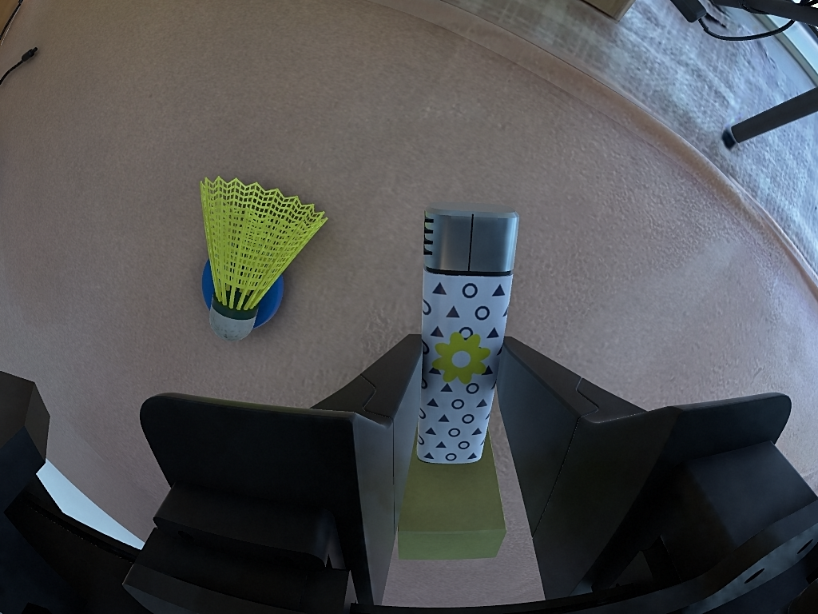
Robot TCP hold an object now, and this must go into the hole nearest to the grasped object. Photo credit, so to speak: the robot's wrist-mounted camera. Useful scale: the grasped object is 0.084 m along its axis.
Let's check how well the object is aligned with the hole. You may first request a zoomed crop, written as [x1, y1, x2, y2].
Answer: [280, 180, 690, 590]
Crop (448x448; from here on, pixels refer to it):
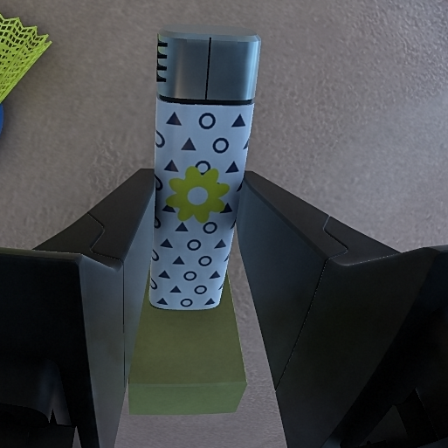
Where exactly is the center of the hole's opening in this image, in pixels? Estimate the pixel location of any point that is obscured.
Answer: (179, 296)
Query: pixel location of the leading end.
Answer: (184, 297)
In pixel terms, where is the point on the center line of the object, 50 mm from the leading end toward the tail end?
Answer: (199, 165)
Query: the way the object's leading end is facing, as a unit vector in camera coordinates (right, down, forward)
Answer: [-0.01, 0.89, 0.46]
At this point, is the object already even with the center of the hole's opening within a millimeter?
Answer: No
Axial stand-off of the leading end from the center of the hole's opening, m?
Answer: 0.017 m
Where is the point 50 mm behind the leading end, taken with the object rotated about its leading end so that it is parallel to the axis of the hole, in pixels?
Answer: (197, 165)
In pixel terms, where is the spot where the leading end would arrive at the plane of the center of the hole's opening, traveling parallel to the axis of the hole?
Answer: (180, 328)
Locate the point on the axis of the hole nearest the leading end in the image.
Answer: (183, 264)
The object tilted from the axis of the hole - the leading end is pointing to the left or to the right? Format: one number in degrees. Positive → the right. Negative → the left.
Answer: 0
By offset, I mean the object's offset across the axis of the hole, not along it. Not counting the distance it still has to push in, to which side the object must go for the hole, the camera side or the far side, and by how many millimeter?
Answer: To the far side, 15 mm.
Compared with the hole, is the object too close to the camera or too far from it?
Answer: Too close
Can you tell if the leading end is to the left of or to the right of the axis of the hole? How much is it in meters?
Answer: Right, 0.002 m
